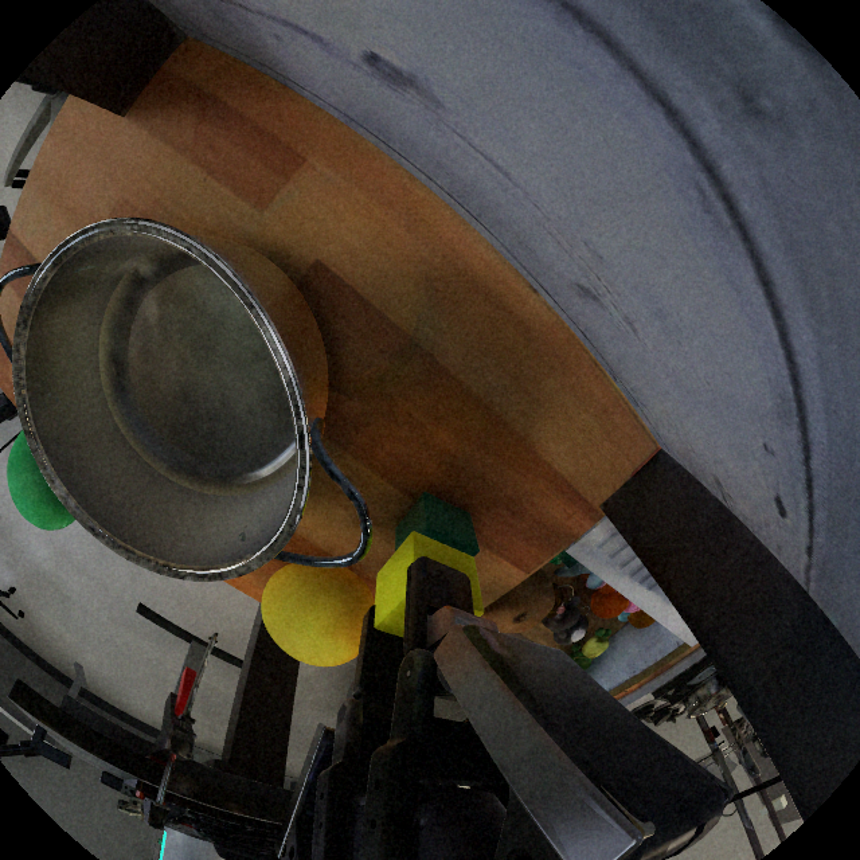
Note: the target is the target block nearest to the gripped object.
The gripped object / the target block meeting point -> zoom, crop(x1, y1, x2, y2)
crop(310, 430, 510, 630)
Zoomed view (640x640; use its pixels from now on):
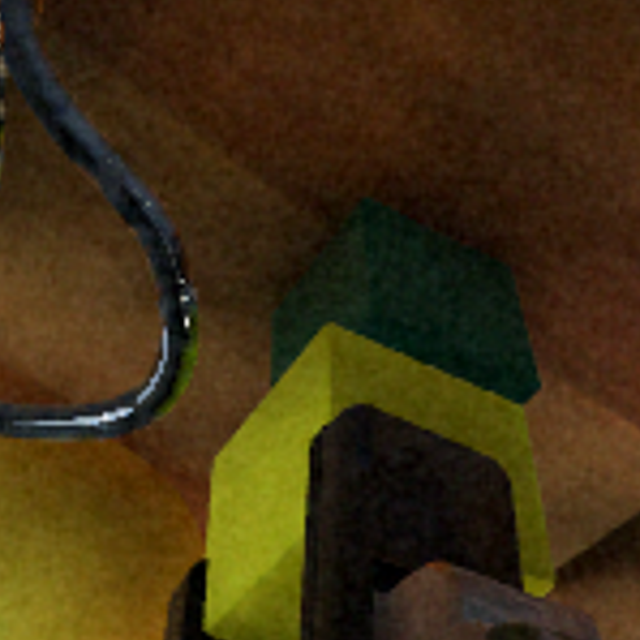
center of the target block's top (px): (405, 417)
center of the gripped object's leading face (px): (366, 433)
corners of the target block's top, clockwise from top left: (376, 314), (546, 387), (431, 504), (266, 442)
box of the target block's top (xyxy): [266, 314, 546, 504]
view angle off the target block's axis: 46 degrees
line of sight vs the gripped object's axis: 46 degrees
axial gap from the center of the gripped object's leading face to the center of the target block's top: 16 mm
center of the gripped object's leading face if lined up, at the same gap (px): (415, 499)
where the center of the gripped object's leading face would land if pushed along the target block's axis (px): (359, 350)
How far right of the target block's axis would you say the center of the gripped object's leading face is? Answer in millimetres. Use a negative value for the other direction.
-6
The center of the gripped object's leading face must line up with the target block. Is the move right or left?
right
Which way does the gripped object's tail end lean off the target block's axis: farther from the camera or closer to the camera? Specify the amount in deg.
0 degrees
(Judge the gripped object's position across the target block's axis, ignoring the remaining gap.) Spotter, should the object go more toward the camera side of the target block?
No
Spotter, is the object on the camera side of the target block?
Yes
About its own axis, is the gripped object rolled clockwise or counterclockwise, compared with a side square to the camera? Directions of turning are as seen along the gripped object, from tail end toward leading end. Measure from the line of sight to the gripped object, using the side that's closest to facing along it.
clockwise
